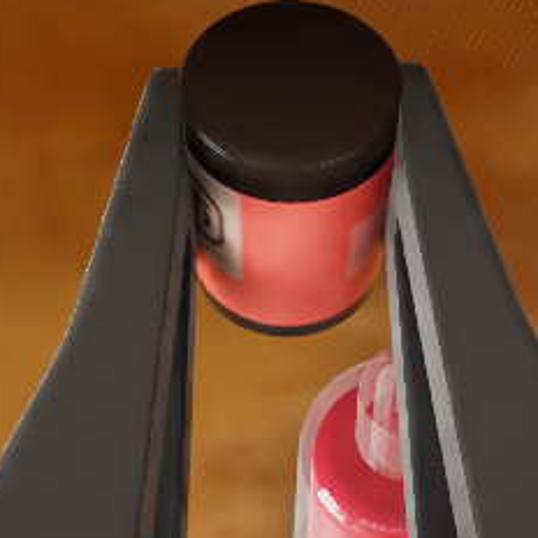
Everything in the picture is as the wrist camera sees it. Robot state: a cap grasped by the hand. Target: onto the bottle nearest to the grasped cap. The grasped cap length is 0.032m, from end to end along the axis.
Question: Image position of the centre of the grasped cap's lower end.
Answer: [287, 254]
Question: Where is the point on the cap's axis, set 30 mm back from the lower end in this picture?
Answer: [292, 89]
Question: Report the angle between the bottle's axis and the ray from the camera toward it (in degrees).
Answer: 30.5°
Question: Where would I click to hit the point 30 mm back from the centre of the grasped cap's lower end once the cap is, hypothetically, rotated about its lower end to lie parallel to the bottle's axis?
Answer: [285, 75]
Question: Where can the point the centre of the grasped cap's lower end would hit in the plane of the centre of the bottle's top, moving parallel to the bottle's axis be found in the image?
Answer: [288, 341]
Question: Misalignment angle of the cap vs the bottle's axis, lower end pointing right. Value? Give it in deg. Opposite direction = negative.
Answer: -1.4
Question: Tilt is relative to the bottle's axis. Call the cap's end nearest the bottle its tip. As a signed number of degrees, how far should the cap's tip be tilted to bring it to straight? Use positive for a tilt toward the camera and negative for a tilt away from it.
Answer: +3.5°
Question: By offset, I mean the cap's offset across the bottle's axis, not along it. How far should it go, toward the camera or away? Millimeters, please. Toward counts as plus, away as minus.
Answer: +6 mm
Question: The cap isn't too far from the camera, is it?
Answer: Yes, it is.
